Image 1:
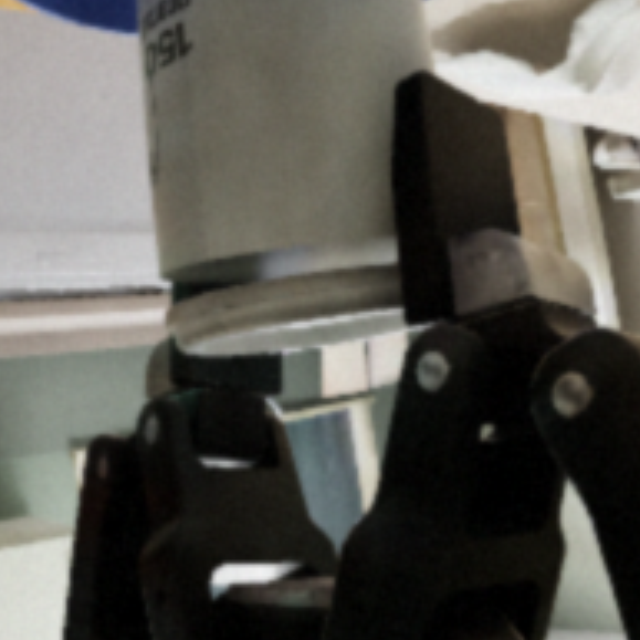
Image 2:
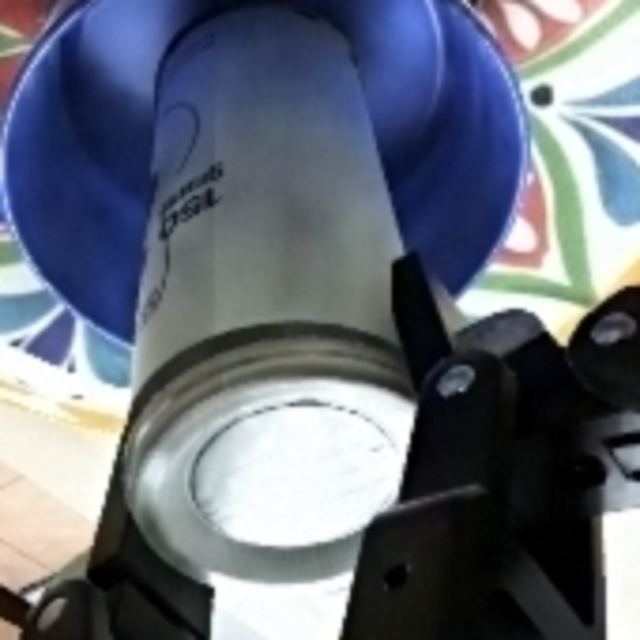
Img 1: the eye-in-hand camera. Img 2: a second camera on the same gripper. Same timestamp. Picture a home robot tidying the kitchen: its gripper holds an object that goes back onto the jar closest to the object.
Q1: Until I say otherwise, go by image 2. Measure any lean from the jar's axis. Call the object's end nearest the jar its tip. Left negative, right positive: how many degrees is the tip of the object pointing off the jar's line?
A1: -2°
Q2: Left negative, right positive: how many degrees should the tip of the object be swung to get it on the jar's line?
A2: 2°
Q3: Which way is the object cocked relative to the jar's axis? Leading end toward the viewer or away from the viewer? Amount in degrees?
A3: 5° away
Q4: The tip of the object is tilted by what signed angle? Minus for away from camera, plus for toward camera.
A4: -5°
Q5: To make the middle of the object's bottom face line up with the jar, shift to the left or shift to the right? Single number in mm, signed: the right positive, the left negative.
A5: -1
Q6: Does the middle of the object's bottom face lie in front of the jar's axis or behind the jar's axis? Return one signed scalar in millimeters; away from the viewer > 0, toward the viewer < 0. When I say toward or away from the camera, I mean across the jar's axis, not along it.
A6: 0
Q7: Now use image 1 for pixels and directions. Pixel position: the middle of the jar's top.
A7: [313, 263]
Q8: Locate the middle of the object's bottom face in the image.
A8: [321, 297]
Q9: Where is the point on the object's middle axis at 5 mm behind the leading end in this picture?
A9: [326, 327]
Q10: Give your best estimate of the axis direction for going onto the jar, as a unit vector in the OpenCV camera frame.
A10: [-0.13, -0.97, 0.21]
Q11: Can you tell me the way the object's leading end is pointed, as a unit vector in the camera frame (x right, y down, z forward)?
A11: [-0.15, -0.95, 0.29]
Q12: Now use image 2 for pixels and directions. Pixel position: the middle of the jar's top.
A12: [288, 437]
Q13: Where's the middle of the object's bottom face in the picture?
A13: [295, 465]
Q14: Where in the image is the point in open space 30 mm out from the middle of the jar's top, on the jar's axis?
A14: [302, 625]
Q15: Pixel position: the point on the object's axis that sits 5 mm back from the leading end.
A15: [298, 492]
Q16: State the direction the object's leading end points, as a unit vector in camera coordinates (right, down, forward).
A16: [-0.11, -0.55, 0.83]
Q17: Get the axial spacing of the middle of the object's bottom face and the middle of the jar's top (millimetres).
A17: 6
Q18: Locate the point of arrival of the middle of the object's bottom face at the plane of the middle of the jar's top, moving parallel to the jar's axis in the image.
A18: [292, 435]
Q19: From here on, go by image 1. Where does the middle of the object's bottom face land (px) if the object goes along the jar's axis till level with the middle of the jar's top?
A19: [316, 262]
